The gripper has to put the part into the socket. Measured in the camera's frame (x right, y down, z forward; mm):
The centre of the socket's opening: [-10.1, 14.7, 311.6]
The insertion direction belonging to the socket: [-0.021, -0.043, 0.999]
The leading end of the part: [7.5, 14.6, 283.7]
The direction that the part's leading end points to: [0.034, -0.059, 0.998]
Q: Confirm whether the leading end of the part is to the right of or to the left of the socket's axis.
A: right

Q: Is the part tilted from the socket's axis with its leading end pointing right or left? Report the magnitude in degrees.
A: right, 3°

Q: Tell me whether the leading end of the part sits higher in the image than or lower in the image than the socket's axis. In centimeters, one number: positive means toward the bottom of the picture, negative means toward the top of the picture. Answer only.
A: -0.13

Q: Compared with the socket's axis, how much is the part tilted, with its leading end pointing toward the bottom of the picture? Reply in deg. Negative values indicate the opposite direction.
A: -1
